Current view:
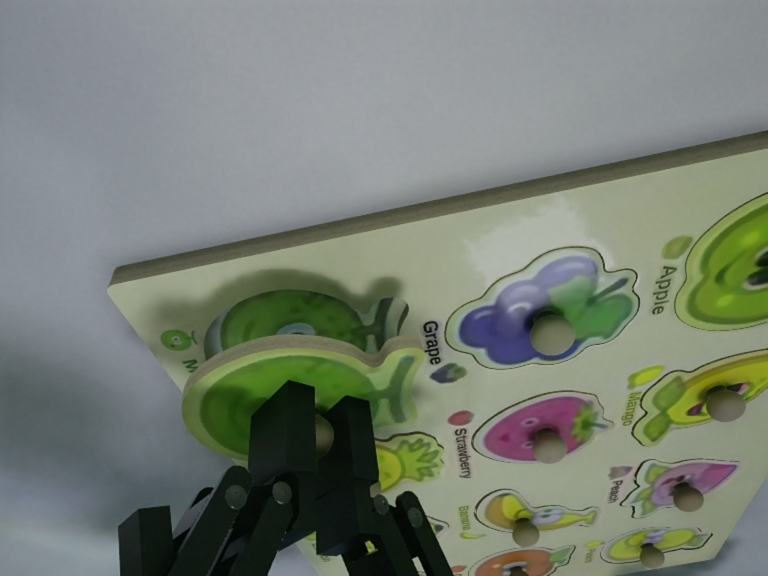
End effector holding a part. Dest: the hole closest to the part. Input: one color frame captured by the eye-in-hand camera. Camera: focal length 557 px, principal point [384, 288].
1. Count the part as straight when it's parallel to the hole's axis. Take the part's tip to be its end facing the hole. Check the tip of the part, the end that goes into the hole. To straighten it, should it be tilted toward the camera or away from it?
Away from it
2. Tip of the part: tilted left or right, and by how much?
Left by 4°
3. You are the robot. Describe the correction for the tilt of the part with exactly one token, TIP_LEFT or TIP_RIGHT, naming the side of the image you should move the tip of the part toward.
TIP_RIGHT
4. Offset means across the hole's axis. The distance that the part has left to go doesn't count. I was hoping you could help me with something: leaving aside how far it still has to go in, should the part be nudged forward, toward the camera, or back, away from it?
back
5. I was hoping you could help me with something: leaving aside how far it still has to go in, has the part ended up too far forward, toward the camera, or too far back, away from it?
forward
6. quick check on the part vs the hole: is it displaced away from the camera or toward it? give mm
toward the camera, 12 mm
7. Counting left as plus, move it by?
-1 mm
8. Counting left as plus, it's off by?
1 mm
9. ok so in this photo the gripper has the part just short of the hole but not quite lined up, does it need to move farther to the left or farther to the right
farther to the right
